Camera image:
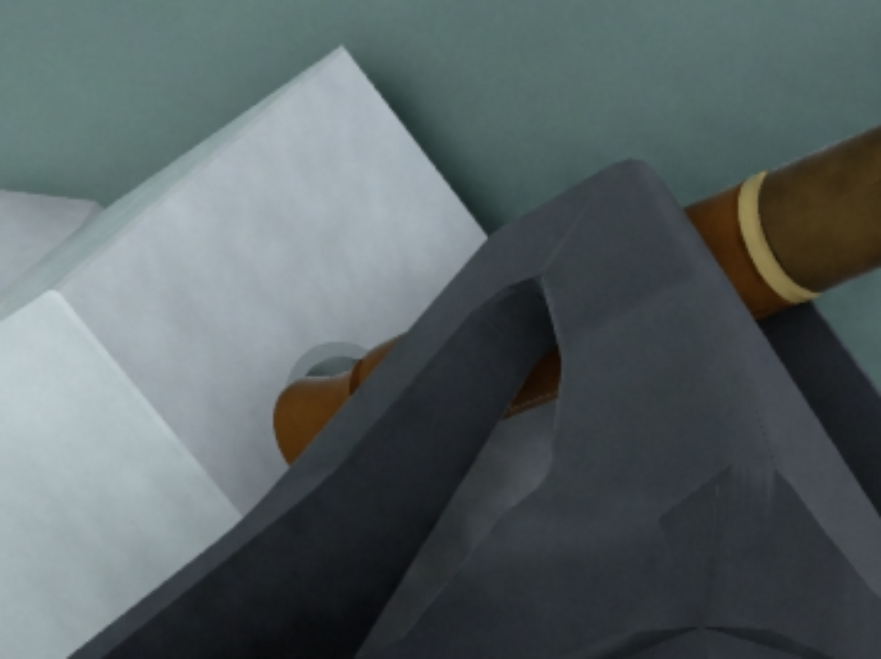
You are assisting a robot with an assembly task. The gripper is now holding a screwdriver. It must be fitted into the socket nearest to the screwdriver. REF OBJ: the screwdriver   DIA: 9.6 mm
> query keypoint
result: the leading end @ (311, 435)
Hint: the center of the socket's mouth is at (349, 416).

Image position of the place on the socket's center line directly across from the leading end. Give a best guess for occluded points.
(380, 403)
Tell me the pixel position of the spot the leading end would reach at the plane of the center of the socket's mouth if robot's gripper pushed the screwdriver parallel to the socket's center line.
(281, 448)
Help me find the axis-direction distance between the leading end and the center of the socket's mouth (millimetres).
4.7
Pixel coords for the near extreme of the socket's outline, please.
(302, 437)
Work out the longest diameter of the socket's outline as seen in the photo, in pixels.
126
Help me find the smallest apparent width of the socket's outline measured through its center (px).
100
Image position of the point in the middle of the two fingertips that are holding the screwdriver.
(642, 256)
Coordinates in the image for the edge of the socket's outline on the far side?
(395, 397)
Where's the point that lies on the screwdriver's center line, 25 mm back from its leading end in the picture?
(536, 341)
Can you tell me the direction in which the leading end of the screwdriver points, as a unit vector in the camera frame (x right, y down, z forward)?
[-0.73, 0.32, 0.60]
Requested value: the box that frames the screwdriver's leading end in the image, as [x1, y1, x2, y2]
[269, 381, 351, 490]
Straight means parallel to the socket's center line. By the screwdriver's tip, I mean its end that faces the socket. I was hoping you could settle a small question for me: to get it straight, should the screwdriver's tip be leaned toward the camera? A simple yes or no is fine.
No
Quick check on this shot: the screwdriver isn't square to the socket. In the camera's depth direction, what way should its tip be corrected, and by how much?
Away from the camera, 11.9°
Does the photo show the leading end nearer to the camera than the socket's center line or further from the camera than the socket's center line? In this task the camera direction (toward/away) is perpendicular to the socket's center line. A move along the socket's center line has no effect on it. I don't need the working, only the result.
Nearer
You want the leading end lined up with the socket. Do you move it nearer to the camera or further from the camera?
Further
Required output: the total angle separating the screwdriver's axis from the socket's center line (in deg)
11.9
